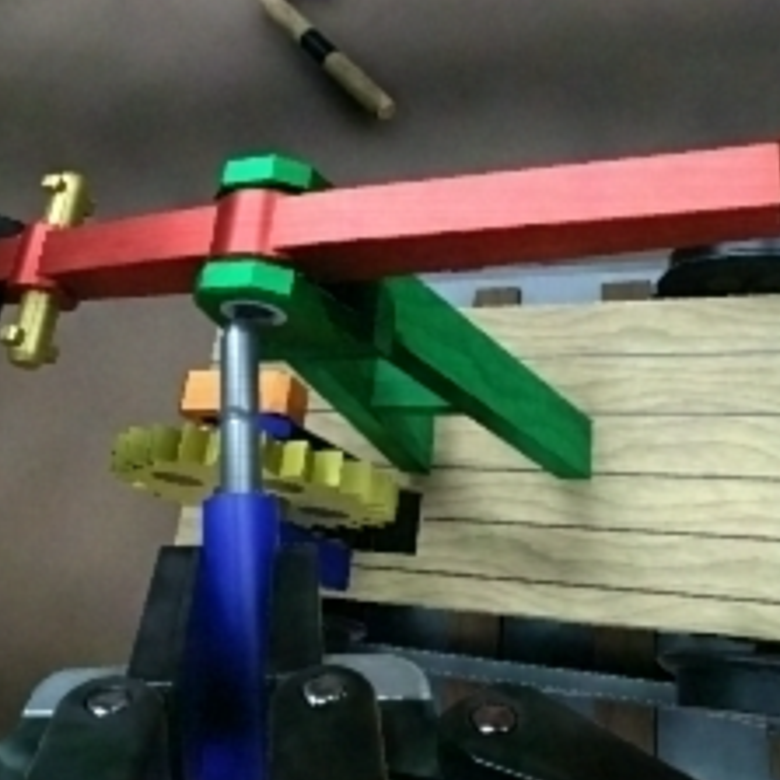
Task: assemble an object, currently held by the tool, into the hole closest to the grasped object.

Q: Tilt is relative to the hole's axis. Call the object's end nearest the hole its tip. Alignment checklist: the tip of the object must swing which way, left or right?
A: right
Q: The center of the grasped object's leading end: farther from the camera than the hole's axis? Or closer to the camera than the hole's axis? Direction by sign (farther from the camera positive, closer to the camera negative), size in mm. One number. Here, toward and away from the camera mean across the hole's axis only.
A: 1.9
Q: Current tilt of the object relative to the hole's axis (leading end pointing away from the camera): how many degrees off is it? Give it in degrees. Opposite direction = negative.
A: 5
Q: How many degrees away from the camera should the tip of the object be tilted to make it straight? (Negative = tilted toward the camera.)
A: -5°
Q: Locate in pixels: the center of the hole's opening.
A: (253, 312)
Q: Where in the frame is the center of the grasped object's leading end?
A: (239, 321)
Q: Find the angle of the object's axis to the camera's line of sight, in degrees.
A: 66
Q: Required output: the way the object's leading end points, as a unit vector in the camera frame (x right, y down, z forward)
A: [-0.04, -0.85, 0.53]
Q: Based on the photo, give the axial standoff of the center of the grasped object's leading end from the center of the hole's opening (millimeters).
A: 1.5
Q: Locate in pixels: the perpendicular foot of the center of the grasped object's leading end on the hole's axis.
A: (251, 320)
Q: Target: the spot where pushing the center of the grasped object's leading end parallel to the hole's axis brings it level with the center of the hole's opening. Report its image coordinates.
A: (240, 314)
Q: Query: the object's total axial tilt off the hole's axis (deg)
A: 11
